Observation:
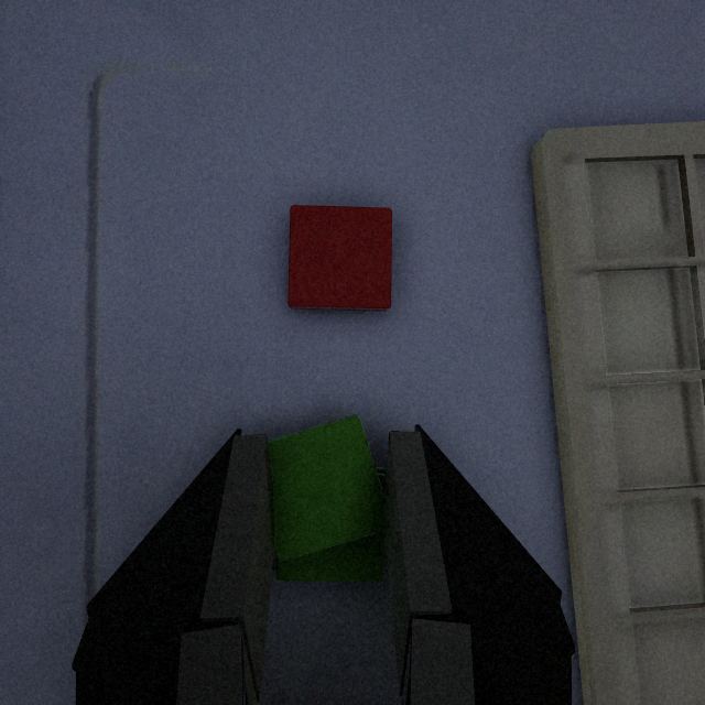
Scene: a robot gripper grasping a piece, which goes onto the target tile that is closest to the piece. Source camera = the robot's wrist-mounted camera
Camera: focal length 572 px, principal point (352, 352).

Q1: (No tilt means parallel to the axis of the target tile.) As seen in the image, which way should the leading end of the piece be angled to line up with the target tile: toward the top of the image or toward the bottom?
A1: bottom
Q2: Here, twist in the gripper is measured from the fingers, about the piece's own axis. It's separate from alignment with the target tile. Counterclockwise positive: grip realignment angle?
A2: -16°
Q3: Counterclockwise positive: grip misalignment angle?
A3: +16°
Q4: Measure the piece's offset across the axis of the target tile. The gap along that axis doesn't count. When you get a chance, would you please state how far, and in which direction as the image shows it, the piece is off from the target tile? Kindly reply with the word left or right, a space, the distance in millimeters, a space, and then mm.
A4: left 3 mm
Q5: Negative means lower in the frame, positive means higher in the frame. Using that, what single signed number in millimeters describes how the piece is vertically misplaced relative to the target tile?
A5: +13 mm
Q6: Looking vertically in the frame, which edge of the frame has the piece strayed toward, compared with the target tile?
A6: The top edge
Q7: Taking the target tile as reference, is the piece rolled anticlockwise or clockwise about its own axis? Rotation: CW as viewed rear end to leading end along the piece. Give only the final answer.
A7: anticlockwise
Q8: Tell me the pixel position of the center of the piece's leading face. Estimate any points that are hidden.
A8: (318, 485)
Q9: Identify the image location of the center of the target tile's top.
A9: (331, 527)
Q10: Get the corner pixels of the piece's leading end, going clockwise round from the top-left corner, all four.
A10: (242, 447), (358, 412), (392, 522), (279, 556)
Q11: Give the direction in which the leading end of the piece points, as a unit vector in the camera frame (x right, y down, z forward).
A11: [-0.02, -0.15, 0.99]
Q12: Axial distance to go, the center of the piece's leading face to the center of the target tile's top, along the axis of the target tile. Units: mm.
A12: Unclear when looking along the axis: roughly 13 to 28 mm. A look from the side would help.
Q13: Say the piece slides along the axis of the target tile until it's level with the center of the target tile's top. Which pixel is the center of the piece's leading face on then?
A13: (319, 474)
